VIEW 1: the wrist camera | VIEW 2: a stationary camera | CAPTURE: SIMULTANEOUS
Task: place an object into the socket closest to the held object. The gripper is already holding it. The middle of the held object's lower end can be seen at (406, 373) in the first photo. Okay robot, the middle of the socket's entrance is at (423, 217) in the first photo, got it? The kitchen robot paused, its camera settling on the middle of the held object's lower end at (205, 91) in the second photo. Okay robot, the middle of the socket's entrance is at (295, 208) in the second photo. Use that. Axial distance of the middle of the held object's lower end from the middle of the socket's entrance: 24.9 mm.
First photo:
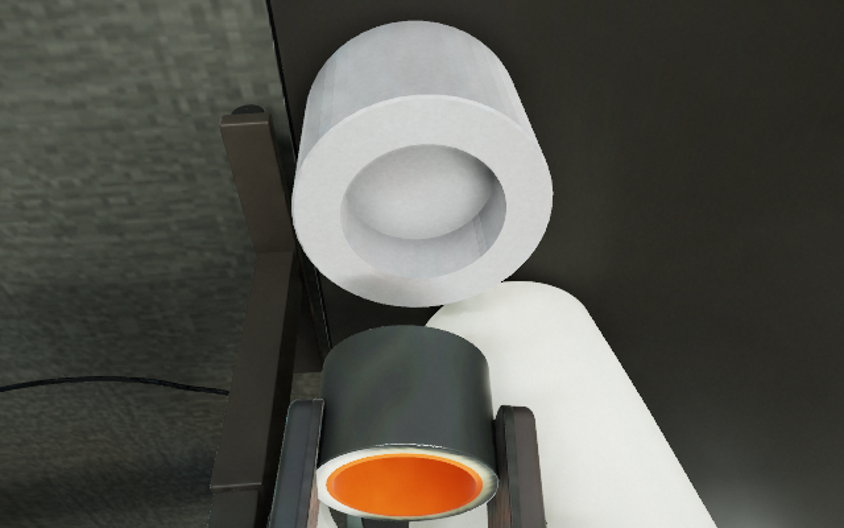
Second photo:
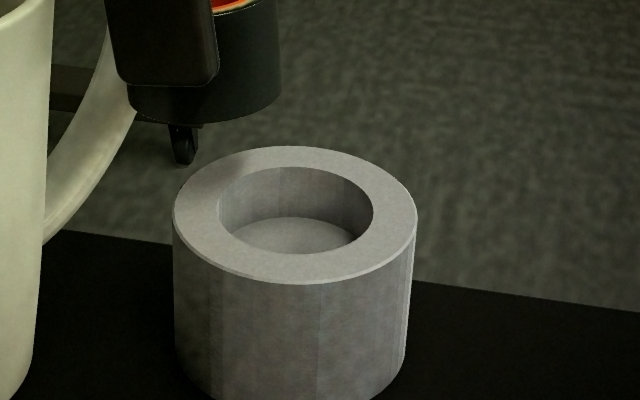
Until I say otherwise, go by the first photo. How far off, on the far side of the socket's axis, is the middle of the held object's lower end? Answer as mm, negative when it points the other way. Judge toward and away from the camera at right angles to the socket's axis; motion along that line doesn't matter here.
23.0
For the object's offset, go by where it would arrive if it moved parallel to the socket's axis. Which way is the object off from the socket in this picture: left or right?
left
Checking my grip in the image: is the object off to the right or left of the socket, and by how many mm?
Left, 7.0 mm
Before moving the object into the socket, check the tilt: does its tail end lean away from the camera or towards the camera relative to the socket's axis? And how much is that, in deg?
Away, 5.9°
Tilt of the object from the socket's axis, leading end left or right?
Right
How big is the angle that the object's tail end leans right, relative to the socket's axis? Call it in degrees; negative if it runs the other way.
-4.0
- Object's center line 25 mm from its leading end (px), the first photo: (404, 487)
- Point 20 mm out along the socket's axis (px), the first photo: (431, 278)
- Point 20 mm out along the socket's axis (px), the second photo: (297, 135)
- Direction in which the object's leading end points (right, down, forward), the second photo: [0.05, 0.88, 0.48]
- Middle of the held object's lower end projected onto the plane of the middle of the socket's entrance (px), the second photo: (206, 181)
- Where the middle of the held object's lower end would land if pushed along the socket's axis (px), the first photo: (400, 293)
